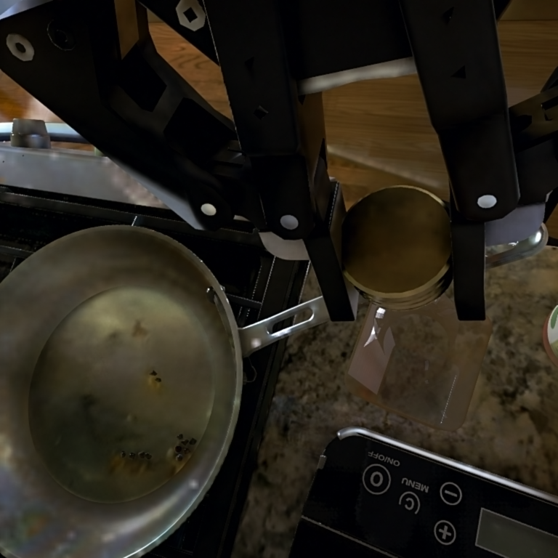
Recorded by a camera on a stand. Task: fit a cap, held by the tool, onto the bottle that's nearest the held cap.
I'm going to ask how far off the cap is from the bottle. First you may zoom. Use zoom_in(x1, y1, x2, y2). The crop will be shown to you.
zoom_in(260, 140, 540, 420)
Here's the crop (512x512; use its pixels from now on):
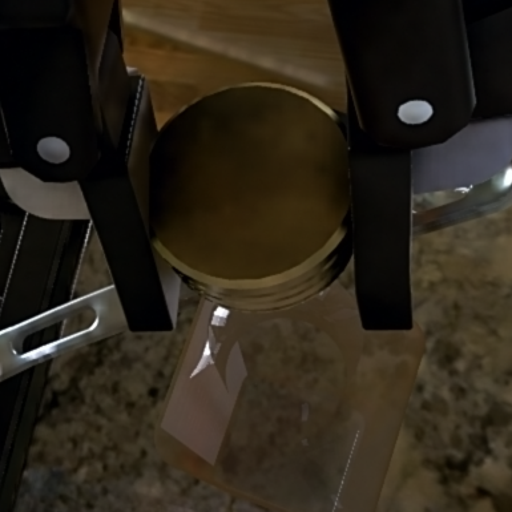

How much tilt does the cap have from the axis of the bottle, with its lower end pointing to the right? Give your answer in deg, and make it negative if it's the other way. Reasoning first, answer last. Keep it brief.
Lower end at (257, 216)
10 mm back along its center line: (249, 195)
If it were straight, that would be at (255, 194)
The difference has a component of 5.6 px to the left
At about 7.04 px/mm, that's 5.6 / 7.04 = 0.8 mm
Its upper end leans asin(0.8 / 10) = 5° that way, so its lower end points to the right
Answer: 5

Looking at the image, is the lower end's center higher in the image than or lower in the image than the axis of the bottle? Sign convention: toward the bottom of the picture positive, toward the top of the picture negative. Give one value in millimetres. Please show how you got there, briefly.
Lower end at (257, 216), bottle at (283, 333)
Gap along the axis ≈ 13.4 mm
Pushed straight on, it lands at (260, 242)
Its miss has a component of 92.4 px toward the top of the picture
Scale that way ≈ 5.76 px/mm
Offset = 92.4 / 5.76 = 16.0 mm
Answer: -16.0

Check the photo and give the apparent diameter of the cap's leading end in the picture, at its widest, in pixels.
203

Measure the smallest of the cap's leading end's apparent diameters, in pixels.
185

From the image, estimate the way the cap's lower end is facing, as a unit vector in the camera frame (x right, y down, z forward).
[0.35, 0.27, 0.90]

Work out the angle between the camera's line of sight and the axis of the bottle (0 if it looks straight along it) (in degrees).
12

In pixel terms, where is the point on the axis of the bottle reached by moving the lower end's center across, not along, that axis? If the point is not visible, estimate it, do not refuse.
(282, 315)
